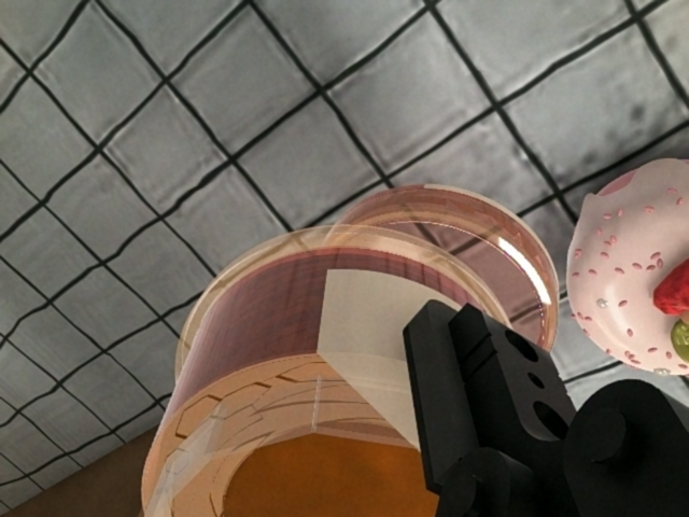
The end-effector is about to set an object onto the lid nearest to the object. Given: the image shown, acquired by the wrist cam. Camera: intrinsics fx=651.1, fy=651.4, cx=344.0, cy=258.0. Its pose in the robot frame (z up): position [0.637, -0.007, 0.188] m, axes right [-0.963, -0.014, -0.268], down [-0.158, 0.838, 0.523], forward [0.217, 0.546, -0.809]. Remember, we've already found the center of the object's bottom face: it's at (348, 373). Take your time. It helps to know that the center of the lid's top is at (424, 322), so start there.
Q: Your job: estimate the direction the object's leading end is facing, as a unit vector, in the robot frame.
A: [0.22, 0.11, -0.97]
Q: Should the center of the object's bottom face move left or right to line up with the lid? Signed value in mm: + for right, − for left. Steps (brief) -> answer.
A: Leading end at (348, 373), lid at (424, 322)
Gap along the axis ≈ 35.1 mm
Pushed straight on, it lands at (380, 294)
Its miss has a component of 50.9 px left
Scale that way ≈ 3.4 px/mm
Offset = 50.9 / 3.4 = 15.0 mm
Answer: +15.0
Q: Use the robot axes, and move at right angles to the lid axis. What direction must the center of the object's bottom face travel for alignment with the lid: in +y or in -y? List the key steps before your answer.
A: Move right ≈ 15.0 mm, along [-0.98, 0.19, 0.00]
Move away from the camera ≈ 4.5 mm, along [0.19, 0.98, 0.00]
y: 15.0 × 0.19 + 4.5 × 0.98 = 7.3 mm
Answer: +y
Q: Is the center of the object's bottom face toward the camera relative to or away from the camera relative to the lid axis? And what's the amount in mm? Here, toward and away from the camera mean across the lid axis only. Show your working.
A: Leading end at (348, 373), lid at (424, 322)
Gap along the axis ≈ 35.1 mm
Pushed straight on, it lands at (380, 294)
Its miss has a component of 12.1 px toward the camera
Scale that way ≈ 2.67 px/mm
Offset = 12.1 / 2.67 = 4.5 mm
Answer: Toward, 4.5 mm
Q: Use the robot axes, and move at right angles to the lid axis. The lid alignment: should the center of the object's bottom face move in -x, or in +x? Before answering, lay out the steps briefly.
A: Move right ≈ 15.0 mm, along [-0.98, 0.19, 0.00]
Move away from the camera ≈ 4.5 mm, along [0.19, 0.98, 0.00]
x: 15.0 × -0.98 + 4.5 × 0.19 = -13.8 mm
Answer: -x
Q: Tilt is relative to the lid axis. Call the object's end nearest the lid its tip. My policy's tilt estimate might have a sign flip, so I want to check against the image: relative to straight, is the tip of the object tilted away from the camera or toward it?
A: The tip is tilted away from the camera.
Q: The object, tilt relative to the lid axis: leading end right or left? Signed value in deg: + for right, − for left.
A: -11
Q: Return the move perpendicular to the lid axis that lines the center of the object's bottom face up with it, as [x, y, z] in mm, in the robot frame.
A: [-13.8, 7.3, 0.0]
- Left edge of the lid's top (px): (306, 282)
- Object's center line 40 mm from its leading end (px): (341, 497)
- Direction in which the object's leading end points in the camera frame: [0.04, -0.45, 0.89]
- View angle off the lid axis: 39 degrees
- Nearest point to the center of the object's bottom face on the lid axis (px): (401, 406)
